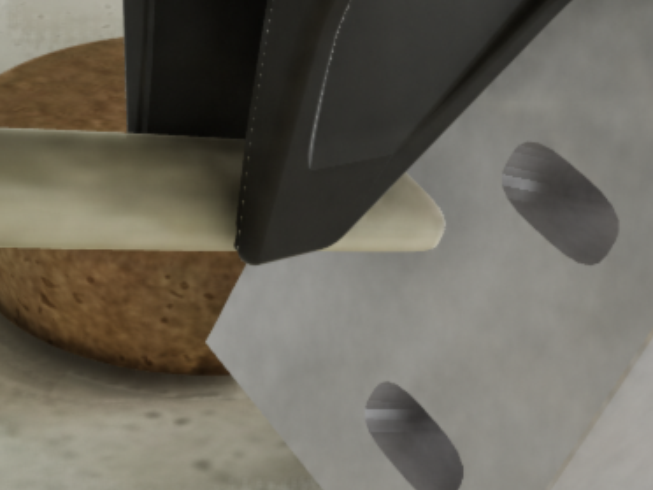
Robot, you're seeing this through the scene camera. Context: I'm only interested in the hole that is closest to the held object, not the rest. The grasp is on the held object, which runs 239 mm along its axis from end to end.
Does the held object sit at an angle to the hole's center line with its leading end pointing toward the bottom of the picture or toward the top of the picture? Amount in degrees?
6.1° up

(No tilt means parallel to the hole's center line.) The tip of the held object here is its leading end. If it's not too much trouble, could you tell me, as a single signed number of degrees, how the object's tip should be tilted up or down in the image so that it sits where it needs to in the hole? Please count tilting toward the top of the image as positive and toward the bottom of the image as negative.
-6.1°

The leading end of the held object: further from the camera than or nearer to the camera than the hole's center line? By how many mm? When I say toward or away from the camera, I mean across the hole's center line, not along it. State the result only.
0.7 mm further

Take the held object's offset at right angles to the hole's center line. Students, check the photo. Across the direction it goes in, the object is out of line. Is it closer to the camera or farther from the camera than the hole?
Farther

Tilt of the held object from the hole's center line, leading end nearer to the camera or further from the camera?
Nearer

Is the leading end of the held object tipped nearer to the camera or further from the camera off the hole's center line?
Nearer
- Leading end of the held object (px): [410, 199]
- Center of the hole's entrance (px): [558, 201]
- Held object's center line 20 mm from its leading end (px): [275, 194]
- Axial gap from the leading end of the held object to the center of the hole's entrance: 27.3 mm
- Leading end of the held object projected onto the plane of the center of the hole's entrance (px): [550, 224]
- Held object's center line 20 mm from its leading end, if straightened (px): [284, 176]
